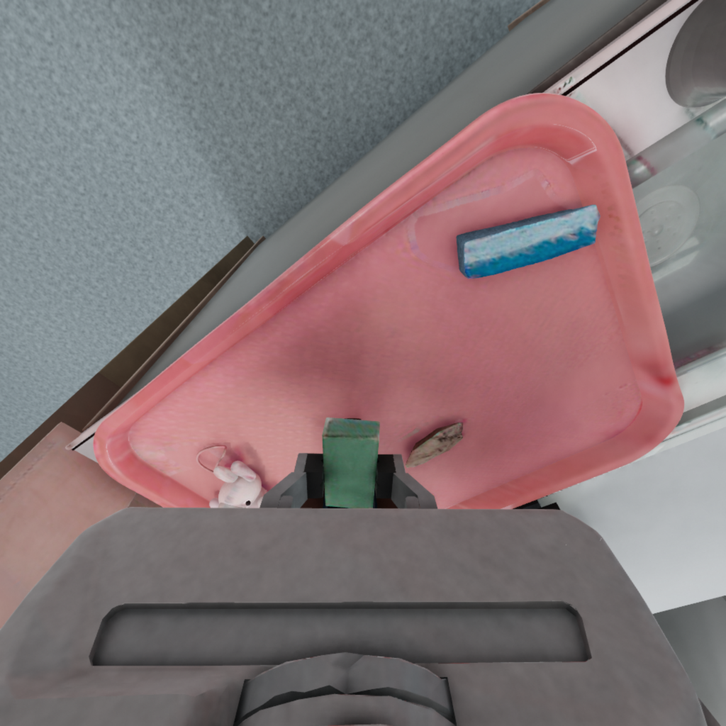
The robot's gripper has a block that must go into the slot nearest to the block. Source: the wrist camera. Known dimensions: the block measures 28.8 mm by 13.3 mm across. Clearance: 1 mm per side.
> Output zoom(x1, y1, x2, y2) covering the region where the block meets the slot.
zoom(290, 410, 430, 550)
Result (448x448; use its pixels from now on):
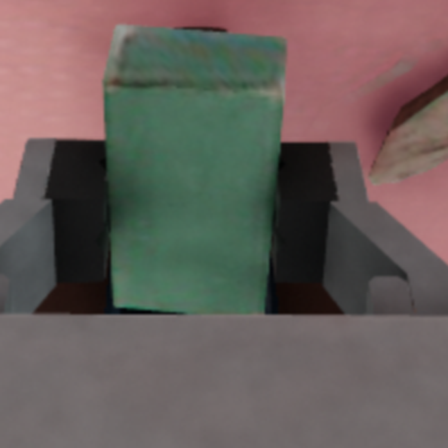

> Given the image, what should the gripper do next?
Roll the block 5° counterclockwise, as seen from its tail end. Then guide it straight in.

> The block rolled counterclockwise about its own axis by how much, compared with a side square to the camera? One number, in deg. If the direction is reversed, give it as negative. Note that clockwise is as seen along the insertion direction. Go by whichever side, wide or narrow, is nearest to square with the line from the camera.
-5

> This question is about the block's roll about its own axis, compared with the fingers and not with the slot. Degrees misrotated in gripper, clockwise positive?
+5°

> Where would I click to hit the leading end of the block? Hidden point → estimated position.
x=191, y=283

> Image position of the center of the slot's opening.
x=192, y=292

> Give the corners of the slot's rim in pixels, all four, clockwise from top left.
x=116, y=258, x=268, y=258, x=271, y=328, x=110, y=328

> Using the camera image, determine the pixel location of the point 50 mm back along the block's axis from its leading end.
x=195, y=108

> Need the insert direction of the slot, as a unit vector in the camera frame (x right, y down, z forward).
[-0.02, 0.83, 0.55]

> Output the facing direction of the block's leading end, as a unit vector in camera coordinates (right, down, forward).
[-0.04, 0.82, 0.57]

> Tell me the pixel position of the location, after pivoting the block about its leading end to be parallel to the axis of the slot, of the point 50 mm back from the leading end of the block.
x=191, y=104
